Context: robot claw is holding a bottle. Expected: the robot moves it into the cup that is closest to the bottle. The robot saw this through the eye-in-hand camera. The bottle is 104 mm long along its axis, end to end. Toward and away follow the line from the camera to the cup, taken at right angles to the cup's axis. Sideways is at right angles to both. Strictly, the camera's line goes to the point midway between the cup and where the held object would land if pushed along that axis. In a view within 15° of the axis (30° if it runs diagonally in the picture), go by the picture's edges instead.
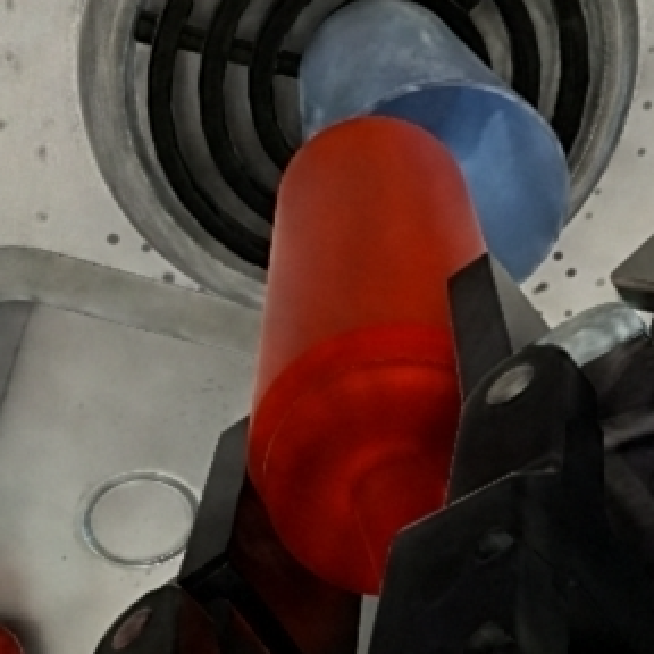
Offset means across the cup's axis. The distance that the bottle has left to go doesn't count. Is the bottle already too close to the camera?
Yes

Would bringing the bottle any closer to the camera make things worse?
Yes

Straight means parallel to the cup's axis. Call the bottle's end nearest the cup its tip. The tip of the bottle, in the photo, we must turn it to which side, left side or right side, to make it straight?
left

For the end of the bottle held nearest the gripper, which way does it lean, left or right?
left

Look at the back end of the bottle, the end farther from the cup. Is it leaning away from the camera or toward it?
Toward it
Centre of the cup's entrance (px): (441, 205)
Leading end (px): (372, 204)
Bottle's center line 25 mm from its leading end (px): (377, 261)
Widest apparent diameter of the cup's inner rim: 253 px
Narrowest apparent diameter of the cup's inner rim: 221 px
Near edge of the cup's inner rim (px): (396, 96)
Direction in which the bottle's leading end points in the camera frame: [-0.02, -0.36, 0.93]
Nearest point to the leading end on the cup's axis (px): (447, 218)
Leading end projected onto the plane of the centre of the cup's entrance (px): (367, 191)
